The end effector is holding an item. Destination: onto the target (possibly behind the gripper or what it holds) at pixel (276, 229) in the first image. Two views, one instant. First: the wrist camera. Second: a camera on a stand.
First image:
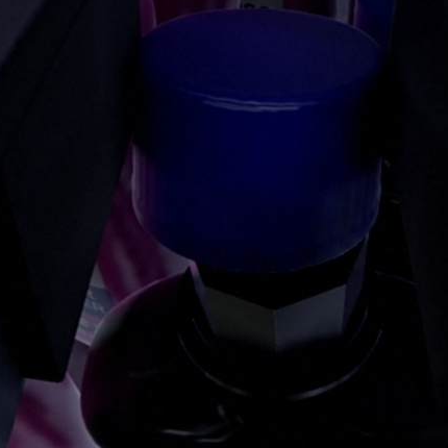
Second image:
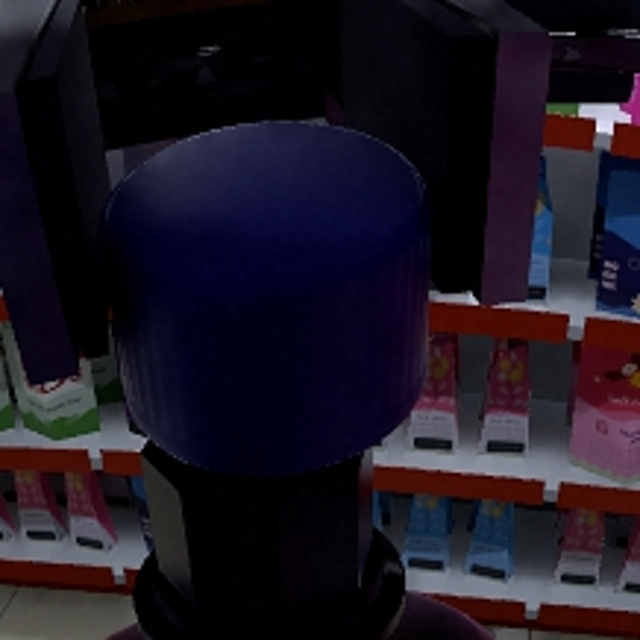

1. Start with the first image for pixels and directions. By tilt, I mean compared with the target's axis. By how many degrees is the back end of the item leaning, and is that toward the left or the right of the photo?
5°, toward the right.
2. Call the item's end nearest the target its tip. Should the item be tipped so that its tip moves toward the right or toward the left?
Its tip should move toward the right.
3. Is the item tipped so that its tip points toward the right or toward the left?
Its tip points toward the left.
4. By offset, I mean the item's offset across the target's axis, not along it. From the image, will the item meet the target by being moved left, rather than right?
No
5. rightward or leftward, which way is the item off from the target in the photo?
leftward
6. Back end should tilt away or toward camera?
toward
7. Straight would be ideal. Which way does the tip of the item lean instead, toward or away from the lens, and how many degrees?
Toward the lens, 16°
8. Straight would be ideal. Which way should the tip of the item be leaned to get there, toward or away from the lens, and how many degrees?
Away from the lens, 16°
